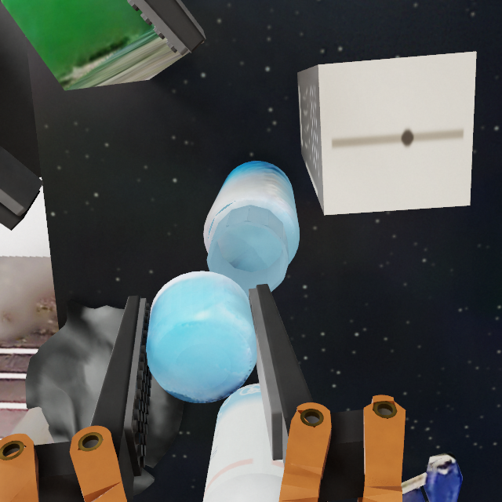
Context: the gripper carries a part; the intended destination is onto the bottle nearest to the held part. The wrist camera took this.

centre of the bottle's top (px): [247, 260]
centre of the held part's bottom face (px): [201, 316]
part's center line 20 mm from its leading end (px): [202, 345]
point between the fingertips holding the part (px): [201, 314]
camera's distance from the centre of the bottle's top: 21.6 cm
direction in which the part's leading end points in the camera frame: [-0.10, -0.40, 0.91]
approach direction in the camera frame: [0.04, -0.30, 0.95]
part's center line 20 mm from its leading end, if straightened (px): [193, 340]
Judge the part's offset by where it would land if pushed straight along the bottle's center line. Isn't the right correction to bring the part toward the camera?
Yes
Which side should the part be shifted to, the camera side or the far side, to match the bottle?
The camera side, 21 mm.
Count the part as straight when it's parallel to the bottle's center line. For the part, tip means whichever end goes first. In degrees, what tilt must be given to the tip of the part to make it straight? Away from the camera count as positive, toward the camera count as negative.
+4°
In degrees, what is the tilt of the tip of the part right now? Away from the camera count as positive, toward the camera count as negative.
-4°
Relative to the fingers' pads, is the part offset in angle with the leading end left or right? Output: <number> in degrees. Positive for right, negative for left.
0
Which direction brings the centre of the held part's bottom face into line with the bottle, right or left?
right
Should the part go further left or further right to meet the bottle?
right
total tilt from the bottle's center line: 10°
